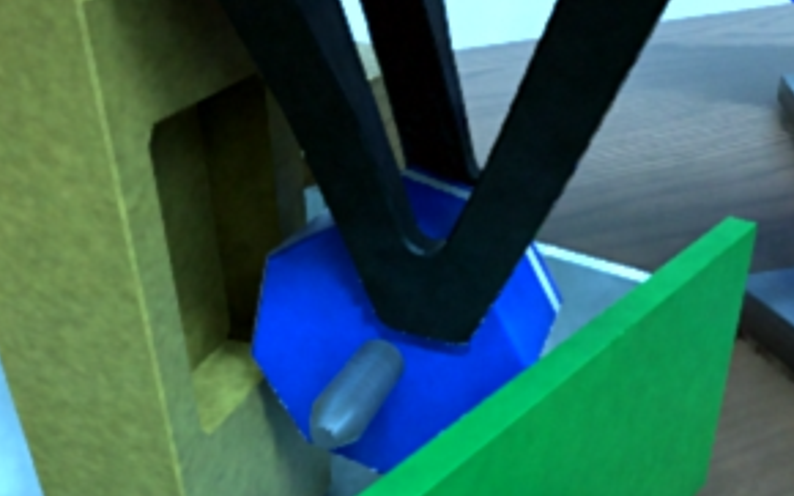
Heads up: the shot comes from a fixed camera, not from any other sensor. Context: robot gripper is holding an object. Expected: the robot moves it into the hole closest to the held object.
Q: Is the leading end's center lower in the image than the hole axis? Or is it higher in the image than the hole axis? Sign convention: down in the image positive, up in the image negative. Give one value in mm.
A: 2.1

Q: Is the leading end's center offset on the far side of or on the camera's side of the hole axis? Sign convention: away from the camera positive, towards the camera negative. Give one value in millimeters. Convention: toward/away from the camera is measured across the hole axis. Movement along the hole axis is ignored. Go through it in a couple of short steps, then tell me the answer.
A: Leading end at (289, 278), hole at (233, 256)
Gap along the axis ≈ 3.2 mm
Pushed straight in, it lands at (272, 275)
Its miss has a component of 41.2 px away from the camera
Scale that way ≈ 2.99 px/mm
Offset = 41.2 / 2.99 = 13.8 mm
=> 13.8

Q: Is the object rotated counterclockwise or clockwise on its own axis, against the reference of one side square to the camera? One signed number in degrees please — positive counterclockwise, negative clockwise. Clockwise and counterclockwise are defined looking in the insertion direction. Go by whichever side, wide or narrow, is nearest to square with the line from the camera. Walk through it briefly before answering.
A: Across its leading end, its midline runs from (279, 329) to (299, 222)
Square to the camera, that would run from (266, 336) to (311, 219)
So it's rolled about 31° counterclockwise
=> 31

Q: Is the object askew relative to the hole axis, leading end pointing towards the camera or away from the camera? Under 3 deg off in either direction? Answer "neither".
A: towards

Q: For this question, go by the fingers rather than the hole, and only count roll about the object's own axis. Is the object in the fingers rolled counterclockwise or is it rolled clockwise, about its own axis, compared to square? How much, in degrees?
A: clockwise, 1 deg

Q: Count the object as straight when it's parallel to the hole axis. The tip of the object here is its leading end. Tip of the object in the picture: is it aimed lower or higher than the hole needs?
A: higher

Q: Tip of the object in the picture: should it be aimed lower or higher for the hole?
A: lower

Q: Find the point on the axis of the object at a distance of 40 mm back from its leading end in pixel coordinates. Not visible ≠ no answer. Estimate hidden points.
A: (508, 366)

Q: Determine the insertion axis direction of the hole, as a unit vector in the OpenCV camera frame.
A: [-0.94, -0.17, 0.30]

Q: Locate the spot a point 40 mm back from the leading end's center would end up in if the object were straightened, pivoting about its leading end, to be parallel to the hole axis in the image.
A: (518, 311)

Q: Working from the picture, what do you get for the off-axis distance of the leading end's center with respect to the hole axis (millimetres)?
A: 14.0 mm
